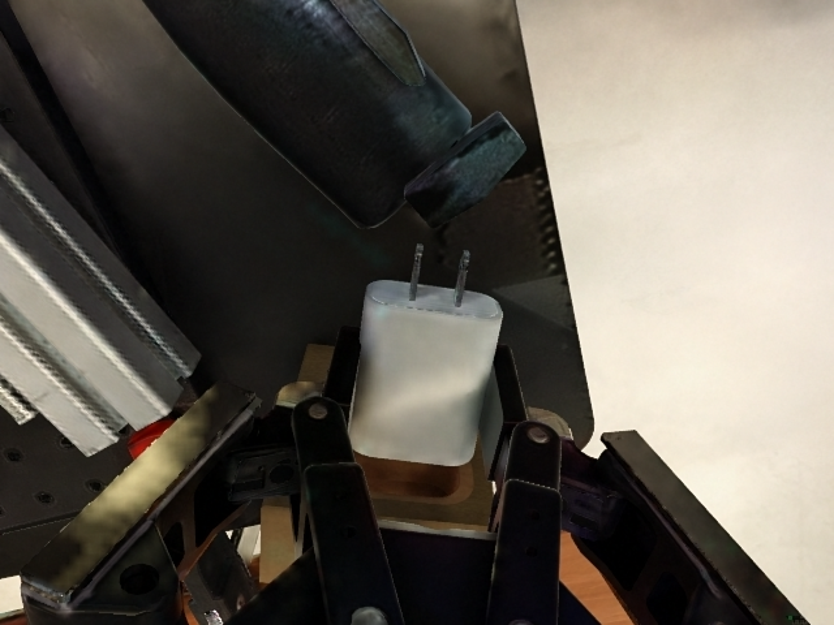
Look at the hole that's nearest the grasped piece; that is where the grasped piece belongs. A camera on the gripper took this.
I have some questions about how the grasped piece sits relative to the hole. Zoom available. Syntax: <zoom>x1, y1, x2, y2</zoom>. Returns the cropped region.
<zoom>230, 190, 630, 590</zoom>
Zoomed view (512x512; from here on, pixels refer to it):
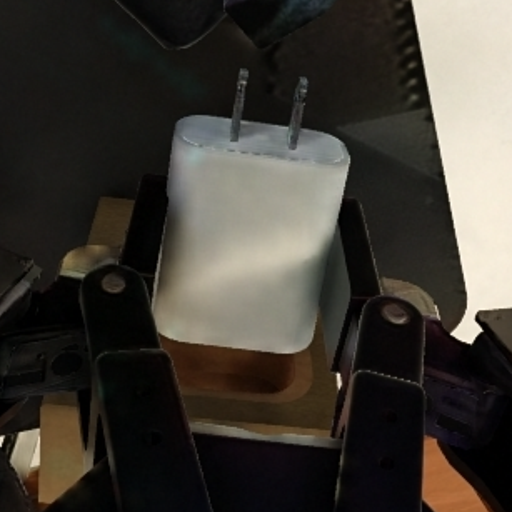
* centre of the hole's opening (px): (217, 355)
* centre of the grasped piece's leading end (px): (231, 321)
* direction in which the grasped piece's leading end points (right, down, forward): [-0.15, 0.92, 0.36]
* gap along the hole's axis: 14.4 mm
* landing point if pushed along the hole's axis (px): (224, 367)
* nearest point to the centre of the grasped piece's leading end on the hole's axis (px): (223, 310)
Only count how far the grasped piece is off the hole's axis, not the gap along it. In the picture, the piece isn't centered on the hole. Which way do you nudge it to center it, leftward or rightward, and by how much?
Leftward, 2.2 mm
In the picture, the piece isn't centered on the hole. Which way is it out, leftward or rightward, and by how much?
Rightward, 2.2 mm
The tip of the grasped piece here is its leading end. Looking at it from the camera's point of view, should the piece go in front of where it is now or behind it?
behind
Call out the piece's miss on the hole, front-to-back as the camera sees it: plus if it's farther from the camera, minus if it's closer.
-4.0 mm
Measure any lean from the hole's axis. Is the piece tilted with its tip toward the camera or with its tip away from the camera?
It's tilted 6.8° with its tip toward the camera.
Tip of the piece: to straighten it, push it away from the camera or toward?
Away
